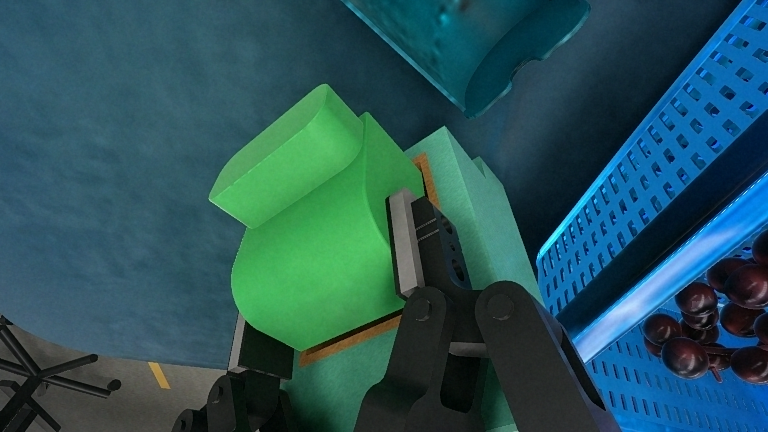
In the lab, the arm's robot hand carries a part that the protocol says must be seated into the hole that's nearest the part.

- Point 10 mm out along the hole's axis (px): (350, 242)
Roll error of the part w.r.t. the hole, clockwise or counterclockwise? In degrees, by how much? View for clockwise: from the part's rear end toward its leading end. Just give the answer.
1° clockwise
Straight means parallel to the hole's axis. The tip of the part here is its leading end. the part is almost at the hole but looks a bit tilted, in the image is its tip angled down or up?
its tip is angled down.
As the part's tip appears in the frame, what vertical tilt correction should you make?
Tip tilted up
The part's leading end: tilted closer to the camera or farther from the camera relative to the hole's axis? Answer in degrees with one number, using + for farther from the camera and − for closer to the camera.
-5
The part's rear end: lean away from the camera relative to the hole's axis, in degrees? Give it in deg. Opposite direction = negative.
+5
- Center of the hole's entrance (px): (366, 253)
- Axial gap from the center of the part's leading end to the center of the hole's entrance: 4.3 mm
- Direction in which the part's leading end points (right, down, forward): [0.61, 0.57, 0.55]
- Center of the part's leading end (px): (364, 256)
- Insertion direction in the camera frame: [0.60, 0.49, 0.63]
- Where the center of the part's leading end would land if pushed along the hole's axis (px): (371, 260)
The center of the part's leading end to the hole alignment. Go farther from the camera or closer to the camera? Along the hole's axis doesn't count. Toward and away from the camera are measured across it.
Farther
